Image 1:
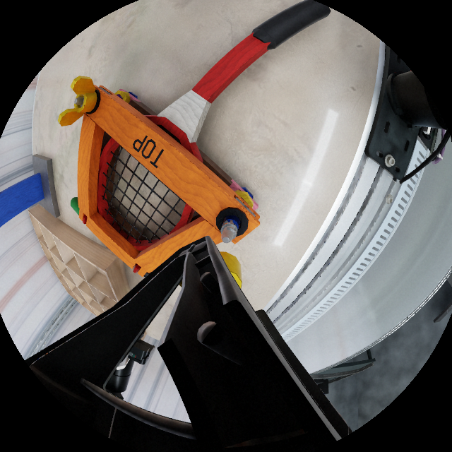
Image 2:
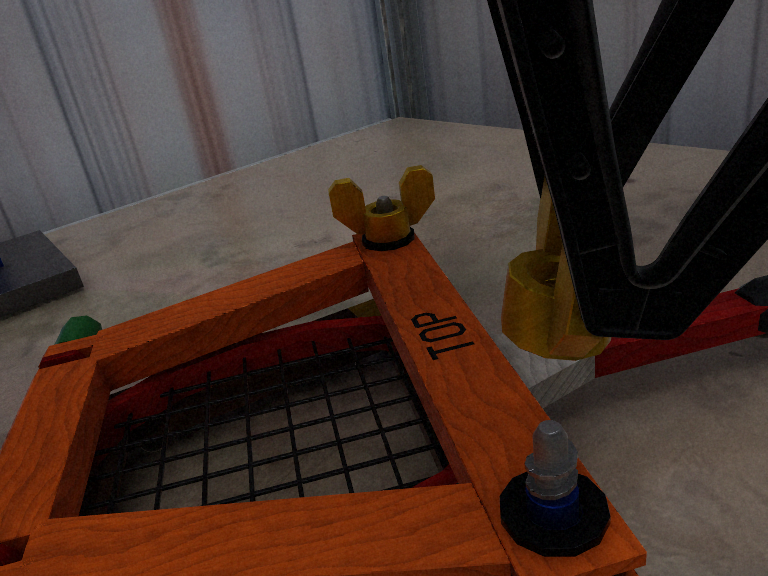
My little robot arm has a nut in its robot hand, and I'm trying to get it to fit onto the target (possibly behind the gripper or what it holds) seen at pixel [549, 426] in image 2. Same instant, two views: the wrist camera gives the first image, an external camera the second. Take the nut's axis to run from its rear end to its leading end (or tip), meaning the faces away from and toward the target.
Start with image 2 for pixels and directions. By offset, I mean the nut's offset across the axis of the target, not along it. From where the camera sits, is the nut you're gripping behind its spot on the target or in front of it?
In front
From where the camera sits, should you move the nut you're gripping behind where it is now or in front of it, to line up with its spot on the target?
Behind
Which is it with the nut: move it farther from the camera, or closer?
Move it farther from the camera, 0.9 mm.
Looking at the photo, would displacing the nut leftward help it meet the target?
Yes
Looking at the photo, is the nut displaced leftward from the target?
No
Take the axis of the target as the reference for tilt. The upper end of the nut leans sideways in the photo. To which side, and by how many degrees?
Right, 10°
